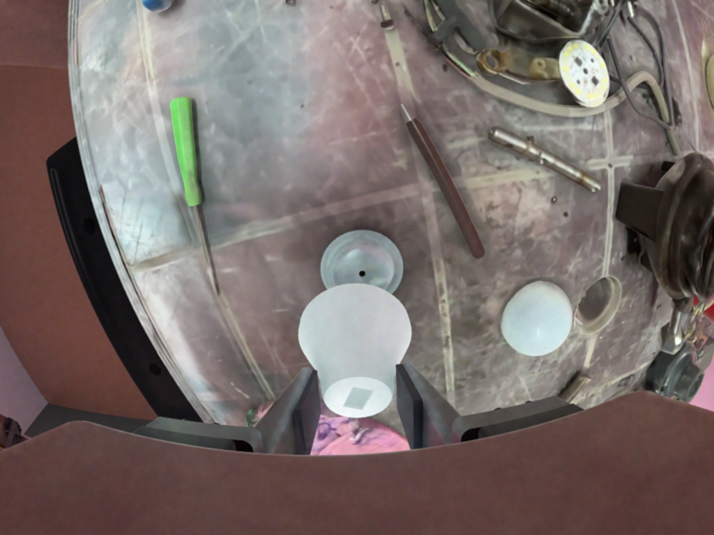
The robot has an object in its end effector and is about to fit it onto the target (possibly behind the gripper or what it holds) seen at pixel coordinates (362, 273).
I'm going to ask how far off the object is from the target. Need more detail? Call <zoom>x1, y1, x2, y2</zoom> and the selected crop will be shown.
<zoom>270, 240, 480, 450</zoom>
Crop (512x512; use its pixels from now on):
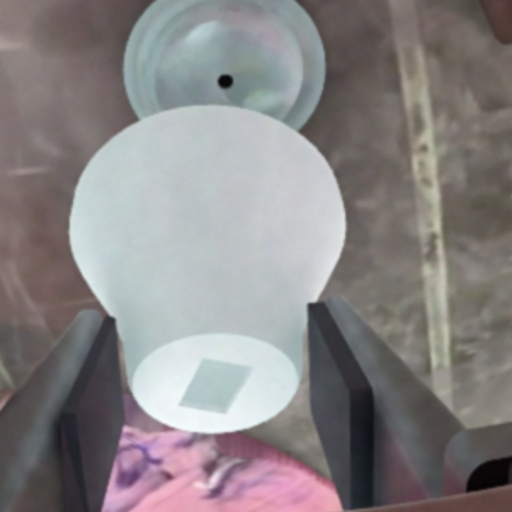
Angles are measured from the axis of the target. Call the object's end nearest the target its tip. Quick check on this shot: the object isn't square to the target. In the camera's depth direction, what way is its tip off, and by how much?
Toward the camera, 5°
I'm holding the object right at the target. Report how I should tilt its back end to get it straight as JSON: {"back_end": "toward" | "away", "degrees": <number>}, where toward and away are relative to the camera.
{"back_end": "toward", "degrees": 5}
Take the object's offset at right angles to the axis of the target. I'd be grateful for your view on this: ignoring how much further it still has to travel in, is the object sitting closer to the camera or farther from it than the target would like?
farther
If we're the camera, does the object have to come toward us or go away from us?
toward us
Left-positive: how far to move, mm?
-5.4 mm
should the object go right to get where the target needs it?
yes
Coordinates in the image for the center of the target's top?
(225,81)
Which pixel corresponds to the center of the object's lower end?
(207,216)
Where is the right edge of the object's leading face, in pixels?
(338,208)
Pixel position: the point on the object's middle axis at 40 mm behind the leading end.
(213,356)
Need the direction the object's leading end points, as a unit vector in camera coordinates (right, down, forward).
[-0.04, -0.46, 0.89]
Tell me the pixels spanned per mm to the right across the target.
4.1
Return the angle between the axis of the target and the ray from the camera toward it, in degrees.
24°
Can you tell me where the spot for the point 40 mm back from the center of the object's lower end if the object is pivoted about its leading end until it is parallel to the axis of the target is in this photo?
(208,344)
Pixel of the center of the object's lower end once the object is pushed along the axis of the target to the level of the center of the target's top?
(206,147)
